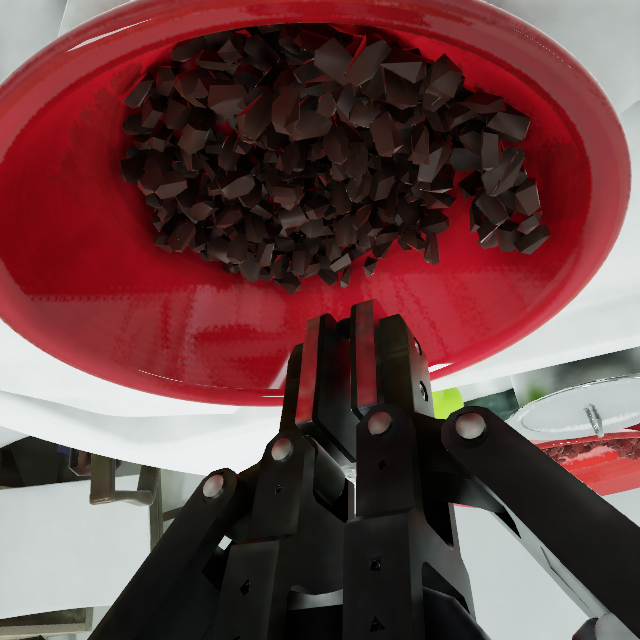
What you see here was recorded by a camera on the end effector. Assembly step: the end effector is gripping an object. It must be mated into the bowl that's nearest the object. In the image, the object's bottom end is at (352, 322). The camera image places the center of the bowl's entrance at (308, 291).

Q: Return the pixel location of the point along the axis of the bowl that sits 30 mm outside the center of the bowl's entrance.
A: (316, 394)
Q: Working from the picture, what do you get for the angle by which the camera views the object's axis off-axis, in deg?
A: 60
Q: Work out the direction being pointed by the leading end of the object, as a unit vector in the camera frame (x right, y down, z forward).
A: [-0.07, -0.86, 0.51]
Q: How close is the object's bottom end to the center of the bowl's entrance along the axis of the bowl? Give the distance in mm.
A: 4.8 mm
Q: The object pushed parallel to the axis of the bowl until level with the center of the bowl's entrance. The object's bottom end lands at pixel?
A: (351, 307)
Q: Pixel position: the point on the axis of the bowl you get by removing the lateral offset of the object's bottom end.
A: (310, 306)
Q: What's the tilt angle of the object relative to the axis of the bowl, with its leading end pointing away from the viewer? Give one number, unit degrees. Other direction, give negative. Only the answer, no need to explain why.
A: 0
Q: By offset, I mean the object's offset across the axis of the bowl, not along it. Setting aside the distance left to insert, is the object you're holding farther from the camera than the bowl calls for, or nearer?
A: Farther
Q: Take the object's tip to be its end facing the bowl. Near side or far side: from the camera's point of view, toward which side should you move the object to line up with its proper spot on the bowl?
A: Near side
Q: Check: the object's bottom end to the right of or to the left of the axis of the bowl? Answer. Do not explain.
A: Right
